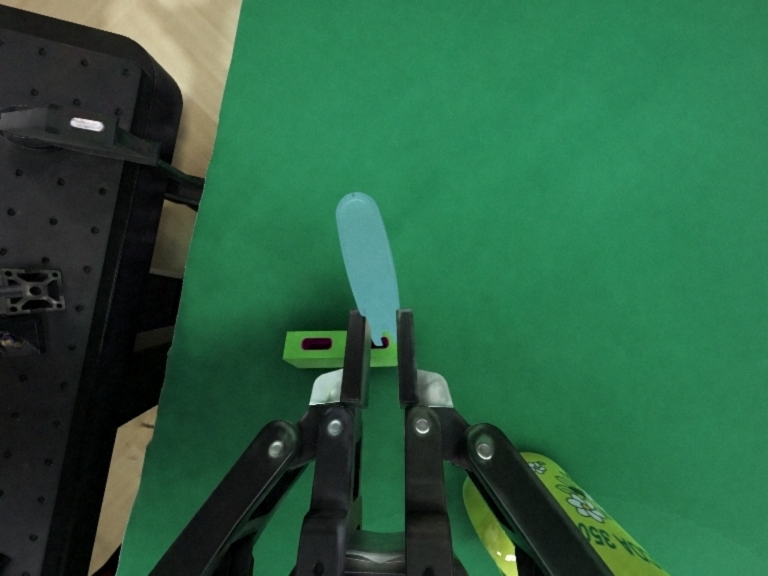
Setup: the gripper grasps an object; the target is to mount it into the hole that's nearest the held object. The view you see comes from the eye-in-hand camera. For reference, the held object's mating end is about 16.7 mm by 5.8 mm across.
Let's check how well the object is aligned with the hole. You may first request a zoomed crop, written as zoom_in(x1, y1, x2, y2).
zoom_in(330, 270, 430, 370)
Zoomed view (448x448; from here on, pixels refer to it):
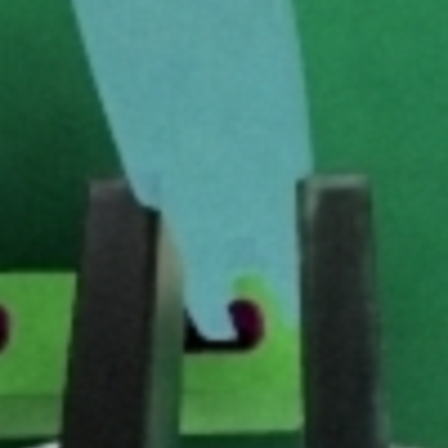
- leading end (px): [255, 311]
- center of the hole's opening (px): [195, 326]
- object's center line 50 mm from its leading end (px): [224, 181]
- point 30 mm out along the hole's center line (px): [191, 263]
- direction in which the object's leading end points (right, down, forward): [0.07, 0.44, 0.89]
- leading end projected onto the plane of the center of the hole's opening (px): [252, 331]
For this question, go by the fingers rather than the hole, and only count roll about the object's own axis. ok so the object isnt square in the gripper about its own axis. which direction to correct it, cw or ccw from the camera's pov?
cw
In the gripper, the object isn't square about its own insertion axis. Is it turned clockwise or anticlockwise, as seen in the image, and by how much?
anticlockwise, 12°
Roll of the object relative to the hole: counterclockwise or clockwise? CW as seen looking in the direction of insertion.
counterclockwise
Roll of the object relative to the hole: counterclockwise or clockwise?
counterclockwise
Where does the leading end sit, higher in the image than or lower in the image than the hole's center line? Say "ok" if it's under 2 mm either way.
ok
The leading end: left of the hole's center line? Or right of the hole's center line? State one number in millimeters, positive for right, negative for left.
8.4
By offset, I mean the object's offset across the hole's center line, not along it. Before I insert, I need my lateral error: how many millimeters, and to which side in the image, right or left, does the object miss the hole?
8.4 mm, right
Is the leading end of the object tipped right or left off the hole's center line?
right
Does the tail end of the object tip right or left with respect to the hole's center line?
left
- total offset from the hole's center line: 8.4 mm
